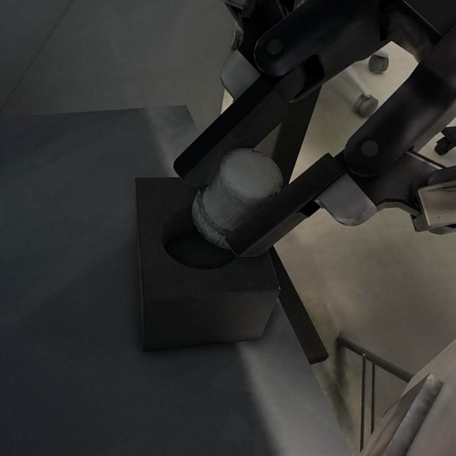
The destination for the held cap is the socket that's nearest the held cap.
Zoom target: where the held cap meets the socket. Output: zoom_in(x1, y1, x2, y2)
zoom_in(140, 90, 390, 340)
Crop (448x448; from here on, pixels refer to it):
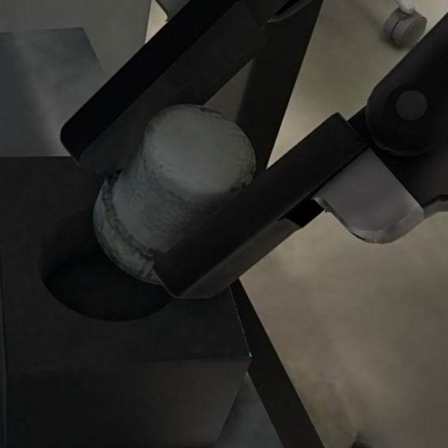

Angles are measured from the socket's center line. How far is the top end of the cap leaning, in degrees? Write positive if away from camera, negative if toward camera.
-7°

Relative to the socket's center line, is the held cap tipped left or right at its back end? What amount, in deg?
10° right

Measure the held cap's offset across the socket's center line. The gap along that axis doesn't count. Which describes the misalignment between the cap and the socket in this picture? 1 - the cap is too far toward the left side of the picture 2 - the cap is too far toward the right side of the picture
2

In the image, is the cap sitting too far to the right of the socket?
Yes

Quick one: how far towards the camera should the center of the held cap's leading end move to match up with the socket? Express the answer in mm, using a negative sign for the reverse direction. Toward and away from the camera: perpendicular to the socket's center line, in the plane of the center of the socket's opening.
6

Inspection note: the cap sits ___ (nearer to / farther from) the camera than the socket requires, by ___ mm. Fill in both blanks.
Farther from, 6 mm

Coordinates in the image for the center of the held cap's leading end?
(157, 228)

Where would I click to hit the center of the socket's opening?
(111, 260)

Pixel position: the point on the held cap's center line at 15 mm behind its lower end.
(183, 181)

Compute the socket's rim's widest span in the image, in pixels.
148

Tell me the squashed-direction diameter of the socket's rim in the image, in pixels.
112

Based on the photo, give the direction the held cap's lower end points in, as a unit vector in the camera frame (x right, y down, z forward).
[-0.30, 0.52, 0.80]

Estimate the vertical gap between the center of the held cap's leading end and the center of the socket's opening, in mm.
5

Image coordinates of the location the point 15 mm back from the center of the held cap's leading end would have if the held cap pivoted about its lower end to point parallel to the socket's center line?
(169, 170)

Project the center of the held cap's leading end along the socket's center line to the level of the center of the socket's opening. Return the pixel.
(153, 245)
